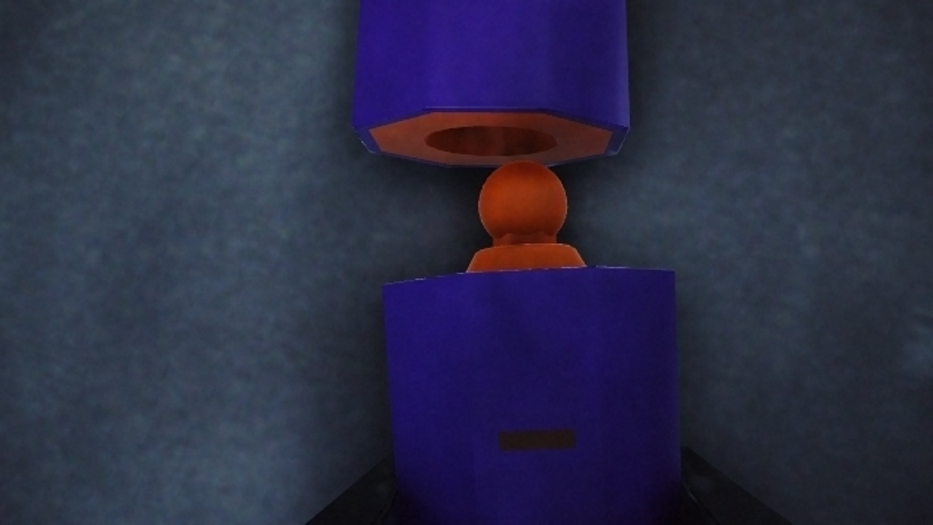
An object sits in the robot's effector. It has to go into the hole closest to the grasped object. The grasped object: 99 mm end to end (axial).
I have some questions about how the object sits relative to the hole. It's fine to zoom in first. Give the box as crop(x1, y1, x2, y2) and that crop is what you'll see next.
crop(340, 0, 790, 450)
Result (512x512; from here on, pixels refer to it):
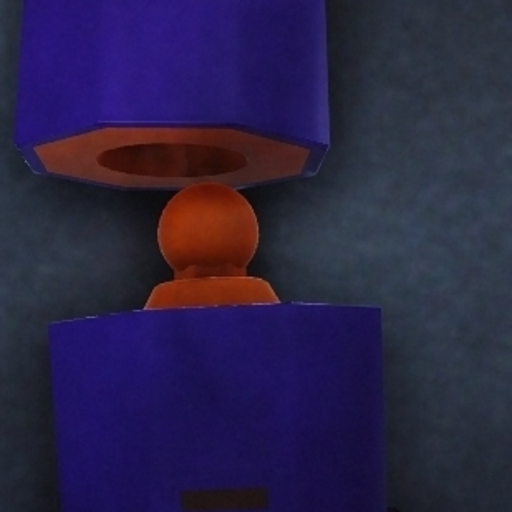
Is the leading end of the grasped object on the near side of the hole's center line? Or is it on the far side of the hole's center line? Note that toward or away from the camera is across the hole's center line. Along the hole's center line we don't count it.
near side
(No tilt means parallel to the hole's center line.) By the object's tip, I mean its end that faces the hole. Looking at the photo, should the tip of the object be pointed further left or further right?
It should be pointed further right.
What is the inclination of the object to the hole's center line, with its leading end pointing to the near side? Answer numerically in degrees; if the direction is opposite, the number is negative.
0
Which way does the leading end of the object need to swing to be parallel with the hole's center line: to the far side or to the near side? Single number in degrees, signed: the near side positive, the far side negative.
0
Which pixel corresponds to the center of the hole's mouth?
(172, 160)
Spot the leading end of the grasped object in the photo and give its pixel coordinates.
(205, 183)
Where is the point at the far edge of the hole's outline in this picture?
(173, 174)
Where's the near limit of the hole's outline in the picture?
(171, 143)
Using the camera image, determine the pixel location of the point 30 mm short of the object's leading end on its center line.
(219, 460)
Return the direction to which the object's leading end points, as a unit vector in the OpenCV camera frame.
[-0.05, -0.99, 0.10]
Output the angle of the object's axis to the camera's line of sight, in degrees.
79°
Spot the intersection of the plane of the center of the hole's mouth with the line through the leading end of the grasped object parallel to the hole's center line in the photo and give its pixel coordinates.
(206, 152)
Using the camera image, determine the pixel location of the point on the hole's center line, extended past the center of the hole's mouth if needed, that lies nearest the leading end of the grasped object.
(171, 190)
